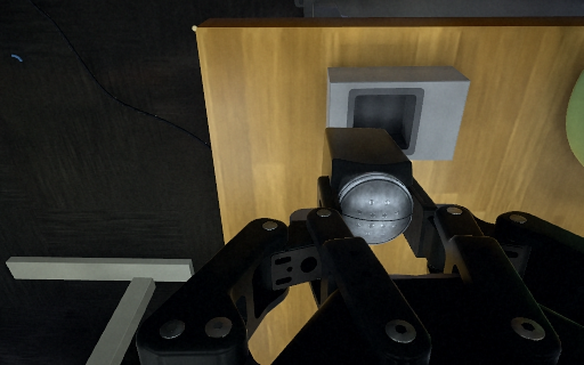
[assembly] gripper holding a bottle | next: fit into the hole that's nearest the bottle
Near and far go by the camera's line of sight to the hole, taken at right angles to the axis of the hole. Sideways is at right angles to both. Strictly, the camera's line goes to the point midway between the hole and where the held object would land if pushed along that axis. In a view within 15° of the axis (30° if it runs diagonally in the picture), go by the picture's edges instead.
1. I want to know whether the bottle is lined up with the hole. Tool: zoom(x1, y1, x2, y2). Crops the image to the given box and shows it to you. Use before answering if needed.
zoom(220, 40, 500, 320)
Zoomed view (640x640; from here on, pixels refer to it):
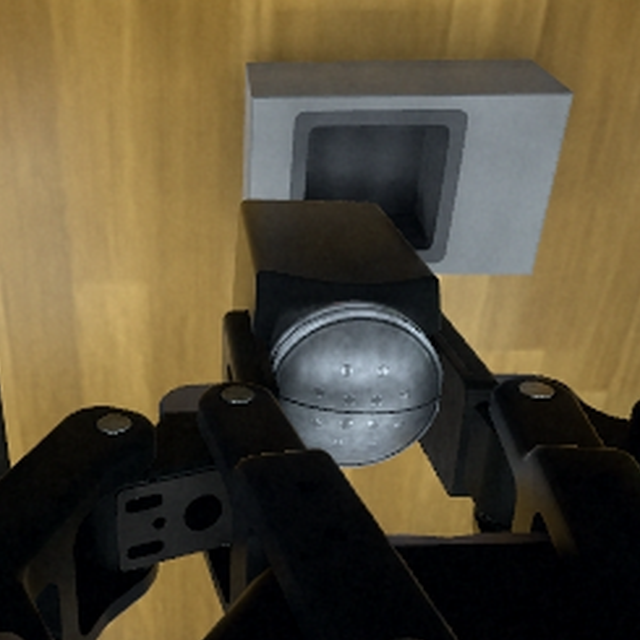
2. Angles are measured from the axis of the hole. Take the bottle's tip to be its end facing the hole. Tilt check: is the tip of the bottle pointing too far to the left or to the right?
left
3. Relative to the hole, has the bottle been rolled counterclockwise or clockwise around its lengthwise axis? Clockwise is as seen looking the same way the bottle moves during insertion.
Clockwise
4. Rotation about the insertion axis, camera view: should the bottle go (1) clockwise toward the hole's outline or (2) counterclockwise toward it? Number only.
2
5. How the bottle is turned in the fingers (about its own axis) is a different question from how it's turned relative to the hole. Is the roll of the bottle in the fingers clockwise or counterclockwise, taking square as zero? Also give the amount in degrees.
2° clockwise
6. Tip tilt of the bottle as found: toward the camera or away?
As found, the tip is tilted 6° away from the camera.
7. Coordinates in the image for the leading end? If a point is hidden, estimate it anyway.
[303, 265]
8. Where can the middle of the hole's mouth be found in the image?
[372, 190]
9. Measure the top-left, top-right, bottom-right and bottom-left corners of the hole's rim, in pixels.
[308, 125], [452, 124], [432, 251], [300, 251]
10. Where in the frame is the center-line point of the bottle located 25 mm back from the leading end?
[318, 305]
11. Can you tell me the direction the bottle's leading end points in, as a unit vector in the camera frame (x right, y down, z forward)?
[0.01, -0.41, 0.91]
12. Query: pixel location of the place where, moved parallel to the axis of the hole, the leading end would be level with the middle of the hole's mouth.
[287, 192]
